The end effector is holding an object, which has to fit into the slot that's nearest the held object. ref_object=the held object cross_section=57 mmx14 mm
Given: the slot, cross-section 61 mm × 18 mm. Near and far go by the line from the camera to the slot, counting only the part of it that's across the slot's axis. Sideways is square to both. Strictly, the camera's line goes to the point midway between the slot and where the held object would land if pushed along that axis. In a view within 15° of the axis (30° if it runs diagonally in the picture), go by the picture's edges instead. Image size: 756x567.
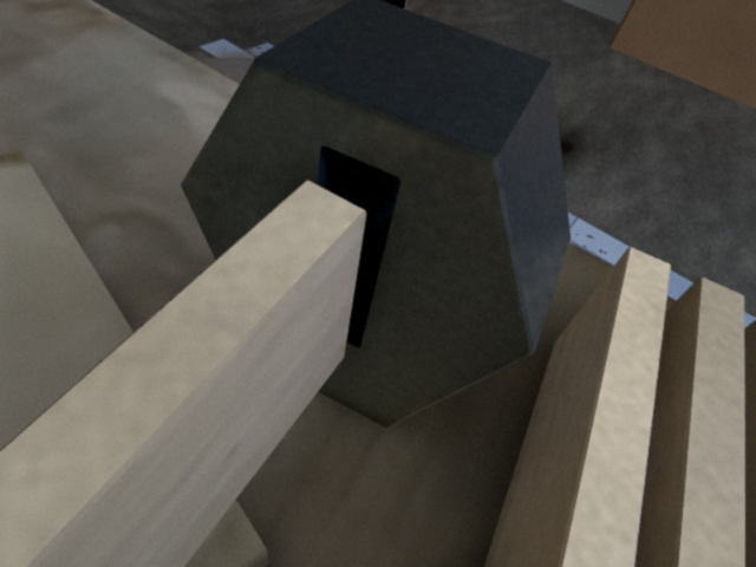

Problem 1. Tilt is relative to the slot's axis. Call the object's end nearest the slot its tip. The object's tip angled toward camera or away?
toward
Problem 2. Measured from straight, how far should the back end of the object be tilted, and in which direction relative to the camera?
5°, toward the camera
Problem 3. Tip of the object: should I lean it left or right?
Left.
